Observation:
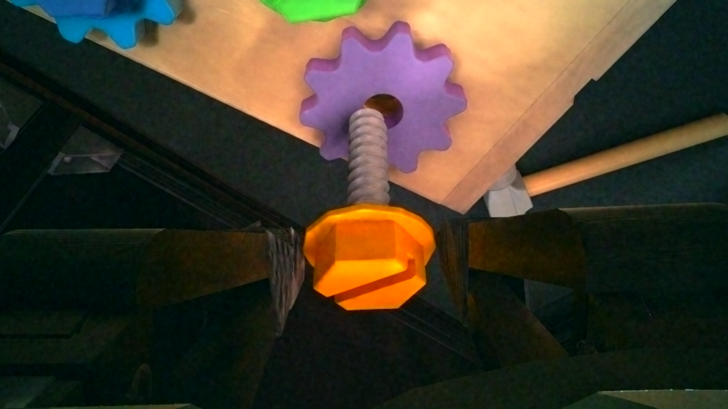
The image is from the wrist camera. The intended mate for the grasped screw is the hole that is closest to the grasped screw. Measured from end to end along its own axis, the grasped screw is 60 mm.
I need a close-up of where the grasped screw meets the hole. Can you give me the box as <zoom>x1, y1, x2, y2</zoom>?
<zoom>270, 0, 470, 200</zoom>
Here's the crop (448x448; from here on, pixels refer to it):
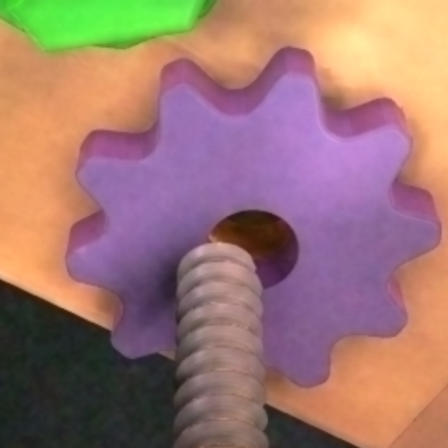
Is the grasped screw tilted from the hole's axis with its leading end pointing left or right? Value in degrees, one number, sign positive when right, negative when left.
+1
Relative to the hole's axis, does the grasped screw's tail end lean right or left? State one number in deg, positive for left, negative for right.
+1
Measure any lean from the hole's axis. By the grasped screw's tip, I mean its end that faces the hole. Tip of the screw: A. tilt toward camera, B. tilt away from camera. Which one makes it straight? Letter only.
B
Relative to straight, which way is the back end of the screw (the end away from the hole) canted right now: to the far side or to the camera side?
Far side
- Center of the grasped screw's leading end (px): [216, 268]
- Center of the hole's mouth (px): [251, 252]
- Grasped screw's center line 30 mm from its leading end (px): [217, 431]
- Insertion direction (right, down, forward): [0.00, -0.67, 0.75]
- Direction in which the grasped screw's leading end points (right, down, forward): [0.00, -0.78, 0.62]
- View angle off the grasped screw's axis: 42°
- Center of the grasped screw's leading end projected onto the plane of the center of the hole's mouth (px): [216, 252]
